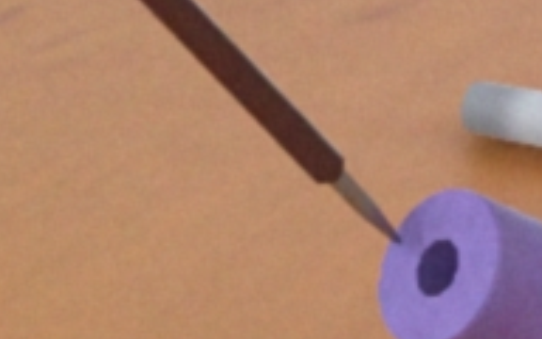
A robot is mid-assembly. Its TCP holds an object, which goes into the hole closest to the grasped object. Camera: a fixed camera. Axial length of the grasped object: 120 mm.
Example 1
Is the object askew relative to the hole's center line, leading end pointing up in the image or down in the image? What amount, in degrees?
down, 20.2°
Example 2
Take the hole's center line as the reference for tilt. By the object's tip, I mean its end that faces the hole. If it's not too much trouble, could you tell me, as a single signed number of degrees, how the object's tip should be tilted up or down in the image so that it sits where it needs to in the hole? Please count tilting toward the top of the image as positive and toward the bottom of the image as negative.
+20.2°
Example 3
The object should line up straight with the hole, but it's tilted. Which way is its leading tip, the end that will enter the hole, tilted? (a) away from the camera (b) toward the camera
b
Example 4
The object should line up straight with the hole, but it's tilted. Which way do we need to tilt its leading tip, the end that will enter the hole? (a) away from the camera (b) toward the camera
a
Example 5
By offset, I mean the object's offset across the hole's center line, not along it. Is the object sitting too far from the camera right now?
Yes
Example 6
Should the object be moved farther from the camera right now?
No
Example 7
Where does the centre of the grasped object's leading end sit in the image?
(401, 244)
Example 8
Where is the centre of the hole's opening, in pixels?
(437, 267)
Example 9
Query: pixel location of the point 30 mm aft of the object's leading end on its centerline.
(216, 51)
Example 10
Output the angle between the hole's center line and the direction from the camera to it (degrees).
48.5°
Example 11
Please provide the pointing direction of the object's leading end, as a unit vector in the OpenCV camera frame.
[0.61, 0.67, 0.42]
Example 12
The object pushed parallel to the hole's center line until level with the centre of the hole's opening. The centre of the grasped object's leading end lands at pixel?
(428, 255)
